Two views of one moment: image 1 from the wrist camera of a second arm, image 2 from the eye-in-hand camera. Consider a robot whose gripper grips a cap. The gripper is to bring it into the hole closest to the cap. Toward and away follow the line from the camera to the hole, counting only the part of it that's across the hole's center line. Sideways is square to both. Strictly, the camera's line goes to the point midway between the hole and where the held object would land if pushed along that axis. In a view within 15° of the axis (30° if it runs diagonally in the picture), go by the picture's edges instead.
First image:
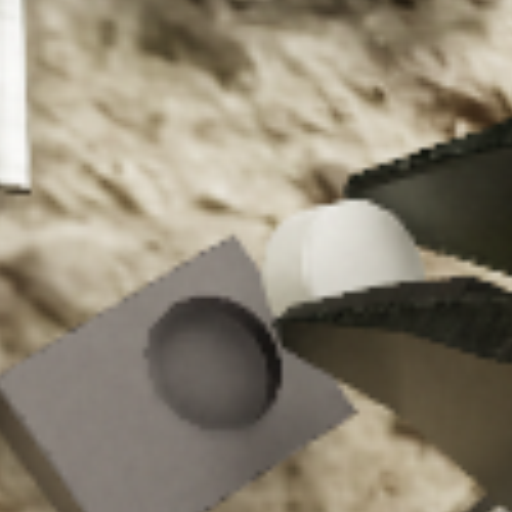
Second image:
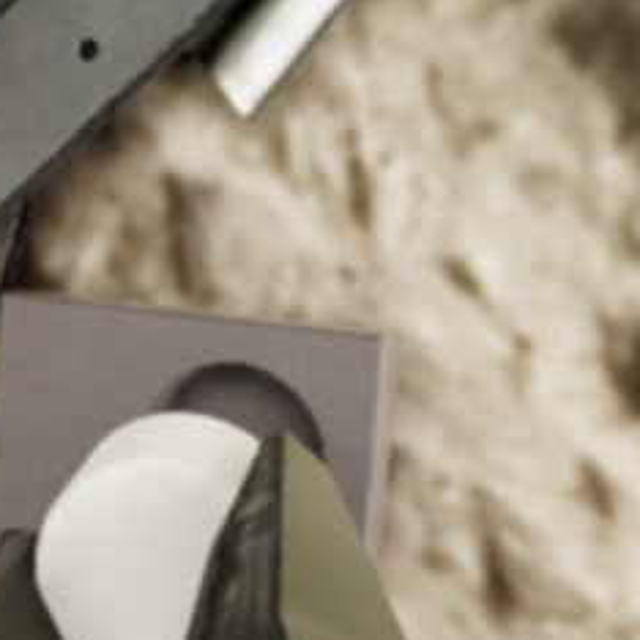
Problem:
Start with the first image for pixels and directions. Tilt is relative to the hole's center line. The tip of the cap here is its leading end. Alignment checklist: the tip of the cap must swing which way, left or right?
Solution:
right

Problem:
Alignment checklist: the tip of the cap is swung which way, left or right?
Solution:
left

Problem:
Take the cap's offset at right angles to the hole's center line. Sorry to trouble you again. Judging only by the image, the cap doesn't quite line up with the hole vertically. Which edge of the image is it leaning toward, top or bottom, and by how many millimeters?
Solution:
Top, 5.9 mm

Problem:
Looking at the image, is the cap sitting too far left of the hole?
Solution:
No

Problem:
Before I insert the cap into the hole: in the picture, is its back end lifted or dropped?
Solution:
Dropped
